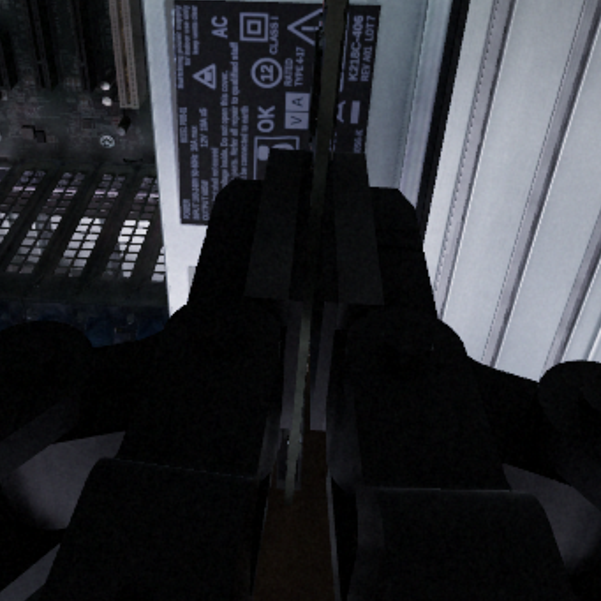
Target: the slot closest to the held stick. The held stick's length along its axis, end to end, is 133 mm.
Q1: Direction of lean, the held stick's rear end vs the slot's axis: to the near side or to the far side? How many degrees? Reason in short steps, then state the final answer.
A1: Leading end at (291, 440)
50 mm back along its center line: (306, 274)
If it were straight, that would be at (302, 256)
The difference has a component of 16.3 px to the near side
At about 3.53 px/mm, that's 16.3 / 3.53 = 4.6 mm
Its rear end leans asin(4.6 / 50) = 5° that way, so its leading end points to the far side
Final answer: Near side, 5°
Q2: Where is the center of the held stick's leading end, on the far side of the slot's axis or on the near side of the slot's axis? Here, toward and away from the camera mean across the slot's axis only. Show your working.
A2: Leading end at (291, 440), slot at (290, 419)
Gap along the axis ≈ 4.1 mm
Pushed straight in, it lands at (290, 452)
Its miss has a component of 32.8 px to the near side
Scale that way ≈ 3.55 px/mm
Offset = 32.8 / 3.55 = 9.2 mm
Final answer: Near side
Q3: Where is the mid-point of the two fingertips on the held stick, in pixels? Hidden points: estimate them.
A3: (311, 226)
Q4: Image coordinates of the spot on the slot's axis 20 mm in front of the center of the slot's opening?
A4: (294, 357)
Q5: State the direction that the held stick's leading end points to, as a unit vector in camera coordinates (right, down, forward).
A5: [-0.02, 0.74, 0.67]
